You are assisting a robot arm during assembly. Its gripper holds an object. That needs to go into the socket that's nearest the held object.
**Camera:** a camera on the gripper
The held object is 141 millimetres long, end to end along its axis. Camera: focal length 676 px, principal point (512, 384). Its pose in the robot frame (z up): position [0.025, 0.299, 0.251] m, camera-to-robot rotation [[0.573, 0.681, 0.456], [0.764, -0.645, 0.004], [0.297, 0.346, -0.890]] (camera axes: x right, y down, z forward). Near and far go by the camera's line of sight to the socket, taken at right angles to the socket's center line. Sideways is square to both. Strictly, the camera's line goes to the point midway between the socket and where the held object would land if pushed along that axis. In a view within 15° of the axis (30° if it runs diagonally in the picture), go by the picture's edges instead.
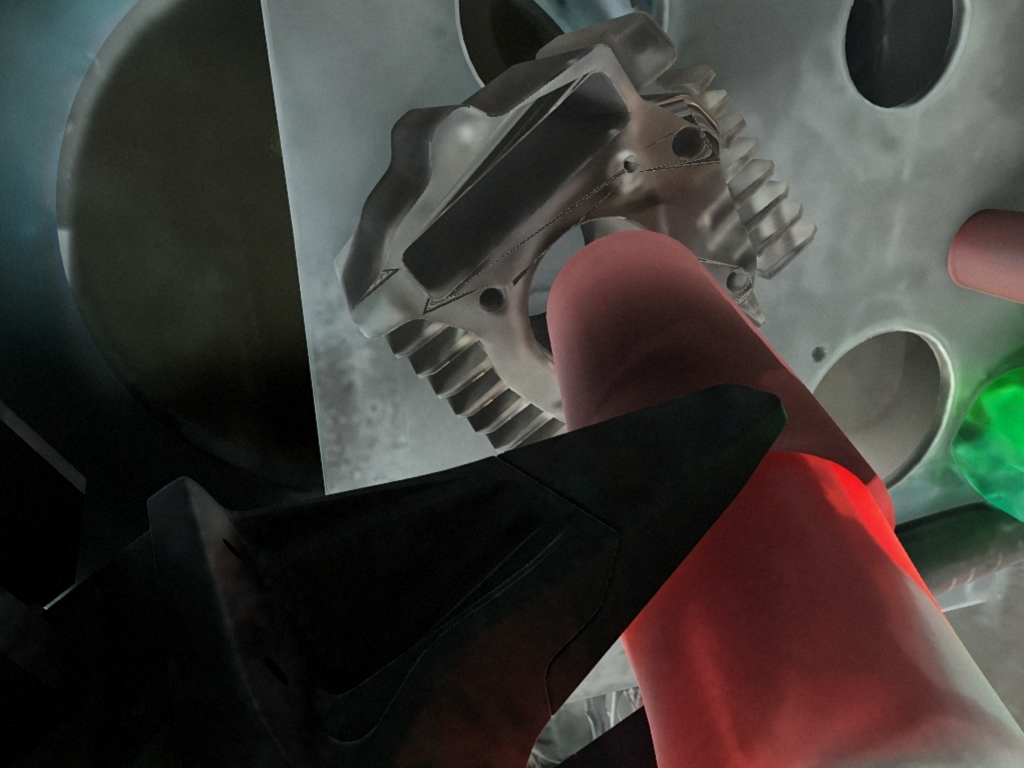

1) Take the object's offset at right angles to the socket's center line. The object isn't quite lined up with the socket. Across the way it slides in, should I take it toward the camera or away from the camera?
toward
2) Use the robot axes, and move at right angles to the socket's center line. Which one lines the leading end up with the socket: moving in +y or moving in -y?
-y
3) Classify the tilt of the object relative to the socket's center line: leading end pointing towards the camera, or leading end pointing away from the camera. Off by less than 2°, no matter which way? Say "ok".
Away
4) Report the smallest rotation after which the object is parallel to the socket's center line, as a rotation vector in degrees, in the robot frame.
[-17, 1, 0]
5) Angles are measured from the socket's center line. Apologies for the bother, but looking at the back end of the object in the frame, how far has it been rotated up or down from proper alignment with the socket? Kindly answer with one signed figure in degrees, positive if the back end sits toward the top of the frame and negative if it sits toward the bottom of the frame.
-15°
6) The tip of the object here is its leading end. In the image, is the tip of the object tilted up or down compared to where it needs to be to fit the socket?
up
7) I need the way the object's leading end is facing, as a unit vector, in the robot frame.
[0.03, 0.29, -0.96]
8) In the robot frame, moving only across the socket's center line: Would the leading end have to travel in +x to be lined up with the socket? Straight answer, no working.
No
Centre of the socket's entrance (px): (605, 300)
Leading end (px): (628, 310)
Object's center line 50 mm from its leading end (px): (672, 404)
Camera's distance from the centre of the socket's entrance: 20.4 cm
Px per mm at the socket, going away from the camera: 3.0
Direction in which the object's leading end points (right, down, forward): [-0.04, -0.50, 0.86]
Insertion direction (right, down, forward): [-0.30, -0.35, 0.89]
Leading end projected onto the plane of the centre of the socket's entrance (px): (609, 300)
